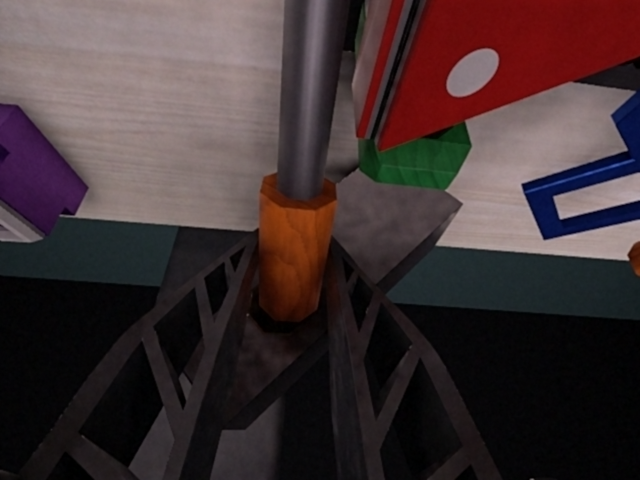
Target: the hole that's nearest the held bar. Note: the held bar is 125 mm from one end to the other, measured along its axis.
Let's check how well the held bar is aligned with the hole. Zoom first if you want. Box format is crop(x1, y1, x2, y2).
crop(130, 100, 380, 350)
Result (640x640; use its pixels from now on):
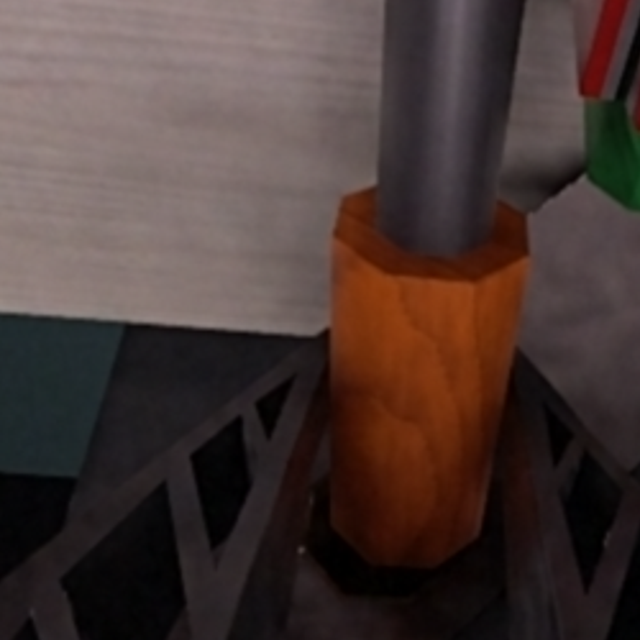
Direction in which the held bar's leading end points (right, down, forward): [-0.12, 0.76, 0.64]
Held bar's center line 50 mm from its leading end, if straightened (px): (367, 243)
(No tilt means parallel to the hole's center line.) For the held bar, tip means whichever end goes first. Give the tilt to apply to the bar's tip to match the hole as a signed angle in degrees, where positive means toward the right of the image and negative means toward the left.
+10°
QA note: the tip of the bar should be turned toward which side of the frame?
Right
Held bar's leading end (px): (406, 507)
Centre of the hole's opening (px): (383, 521)
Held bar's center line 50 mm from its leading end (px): (445, 103)
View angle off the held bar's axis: 39°
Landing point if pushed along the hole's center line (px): (408, 519)
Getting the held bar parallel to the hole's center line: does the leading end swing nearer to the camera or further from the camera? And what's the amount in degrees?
Further, 18°
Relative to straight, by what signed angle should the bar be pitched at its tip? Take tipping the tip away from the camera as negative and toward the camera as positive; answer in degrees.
-18°
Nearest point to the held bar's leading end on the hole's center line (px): (381, 510)
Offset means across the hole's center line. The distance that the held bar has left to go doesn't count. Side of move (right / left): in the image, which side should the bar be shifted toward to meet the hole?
Left
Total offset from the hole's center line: 3.0 mm
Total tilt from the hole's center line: 20°
